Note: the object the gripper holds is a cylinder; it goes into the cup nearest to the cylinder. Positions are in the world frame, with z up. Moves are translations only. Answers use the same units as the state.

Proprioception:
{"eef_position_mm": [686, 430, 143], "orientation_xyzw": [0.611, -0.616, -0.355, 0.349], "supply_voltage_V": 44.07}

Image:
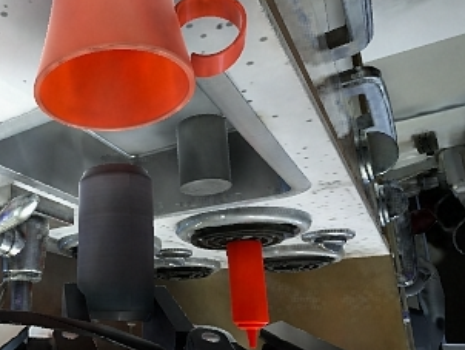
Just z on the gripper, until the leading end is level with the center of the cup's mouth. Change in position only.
[0, 0, -26]
